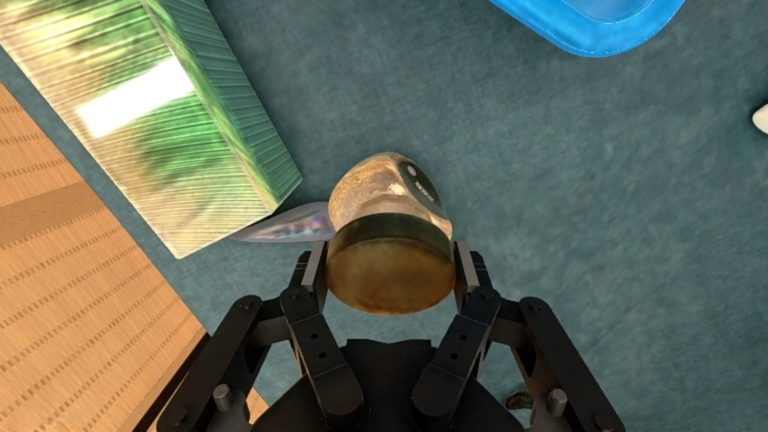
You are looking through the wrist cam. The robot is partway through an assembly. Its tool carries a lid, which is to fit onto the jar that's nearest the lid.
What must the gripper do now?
Swing the lid's back end 26° to the near side, pivoting on its leading end. Move the lid 1 mm right and 10 mm to the far side. Then push it straight on.

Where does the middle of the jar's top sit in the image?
(392, 244)

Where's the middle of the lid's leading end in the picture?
(390, 255)

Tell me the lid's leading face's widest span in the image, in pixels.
124 px

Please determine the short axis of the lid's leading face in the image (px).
78 px

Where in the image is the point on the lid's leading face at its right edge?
(452, 255)

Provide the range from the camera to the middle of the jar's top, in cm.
23.6 cm

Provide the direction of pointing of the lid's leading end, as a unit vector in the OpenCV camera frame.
[0.02, -0.71, 0.71]

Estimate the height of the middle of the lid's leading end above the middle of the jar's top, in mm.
36 mm

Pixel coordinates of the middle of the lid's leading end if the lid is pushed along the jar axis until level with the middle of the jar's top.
(390, 229)

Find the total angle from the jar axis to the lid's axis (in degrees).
26°
